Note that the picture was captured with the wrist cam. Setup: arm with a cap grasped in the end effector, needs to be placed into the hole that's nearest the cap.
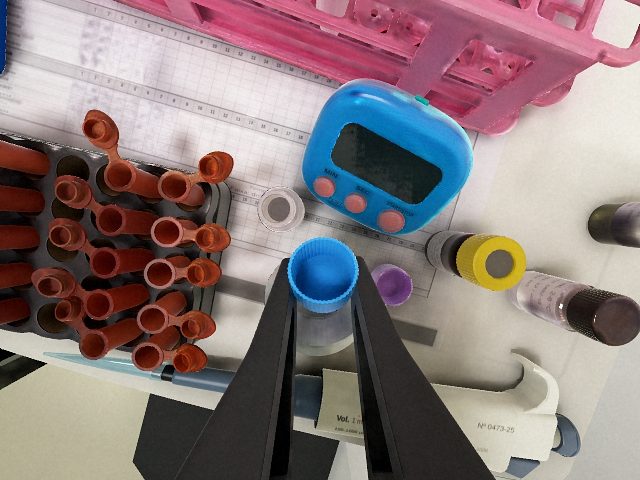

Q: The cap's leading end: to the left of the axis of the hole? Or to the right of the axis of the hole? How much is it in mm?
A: Right, 2 mm
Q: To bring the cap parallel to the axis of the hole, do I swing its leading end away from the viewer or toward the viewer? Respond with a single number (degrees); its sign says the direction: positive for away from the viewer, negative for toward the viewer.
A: -12
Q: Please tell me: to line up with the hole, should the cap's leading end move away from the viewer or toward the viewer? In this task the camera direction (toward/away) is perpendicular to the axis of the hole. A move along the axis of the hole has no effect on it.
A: Away
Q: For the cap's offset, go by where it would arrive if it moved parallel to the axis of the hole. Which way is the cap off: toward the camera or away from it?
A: Toward the camera, 11 mm.
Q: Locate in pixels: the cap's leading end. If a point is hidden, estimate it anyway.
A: (323, 282)
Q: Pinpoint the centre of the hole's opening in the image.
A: (317, 292)
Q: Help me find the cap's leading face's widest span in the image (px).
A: 62 px
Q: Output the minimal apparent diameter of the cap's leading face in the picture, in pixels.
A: 60 px
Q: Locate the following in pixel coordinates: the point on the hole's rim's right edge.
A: (344, 292)
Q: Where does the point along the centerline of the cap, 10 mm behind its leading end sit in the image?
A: (323, 273)
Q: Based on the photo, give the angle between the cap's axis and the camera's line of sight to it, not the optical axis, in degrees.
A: 16°
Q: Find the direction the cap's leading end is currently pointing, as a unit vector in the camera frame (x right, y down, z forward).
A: [0.01, 0.42, 0.91]
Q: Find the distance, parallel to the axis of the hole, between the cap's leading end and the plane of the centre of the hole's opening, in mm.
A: 29 mm
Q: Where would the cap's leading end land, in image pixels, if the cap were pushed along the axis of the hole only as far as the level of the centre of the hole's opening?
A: (323, 315)
